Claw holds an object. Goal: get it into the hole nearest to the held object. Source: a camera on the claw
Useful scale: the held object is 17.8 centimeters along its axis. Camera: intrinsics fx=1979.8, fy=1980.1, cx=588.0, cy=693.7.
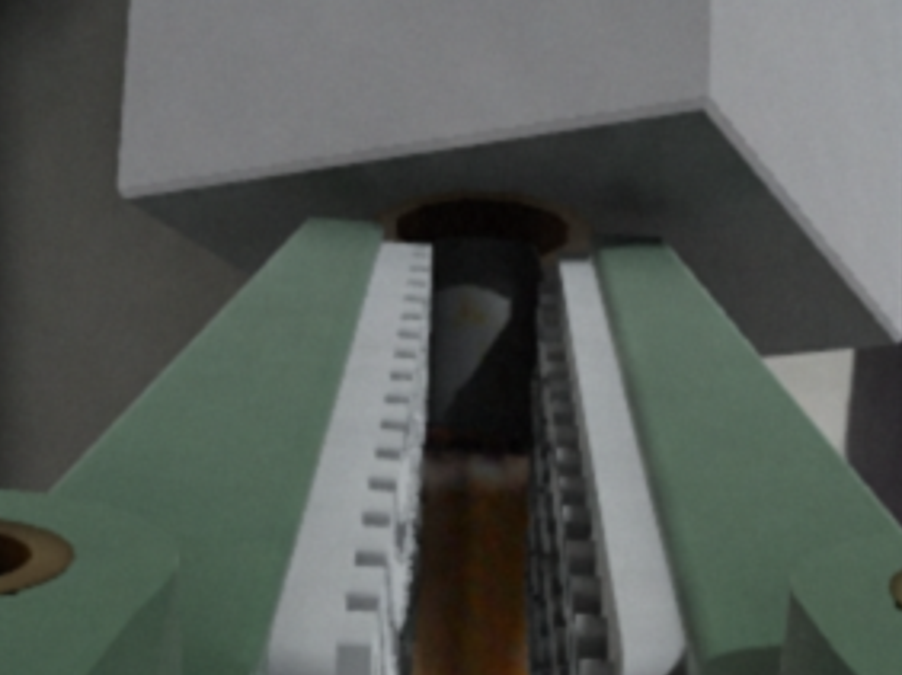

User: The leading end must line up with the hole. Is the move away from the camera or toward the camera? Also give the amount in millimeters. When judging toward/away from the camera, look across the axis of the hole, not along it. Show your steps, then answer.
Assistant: Leading end at [485, 241], hole at [483, 232]
Gap along the axis ≈ 1.3 mm
Pushed straight in, it lands at [486, 221]
Its miss has a component of 10.5 px toward the camera
Scale that way ≈ 6.01 px/mm
Offset = 10.5 / 6.01 = 1.7 mm
=> away, 1.7 mm
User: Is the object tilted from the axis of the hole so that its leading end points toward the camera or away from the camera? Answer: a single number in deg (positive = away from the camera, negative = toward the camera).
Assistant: -17
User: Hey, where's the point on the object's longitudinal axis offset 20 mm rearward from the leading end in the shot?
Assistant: [472, 562]
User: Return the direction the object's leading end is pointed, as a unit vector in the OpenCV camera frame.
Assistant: [0.05, -0.99, -0.15]
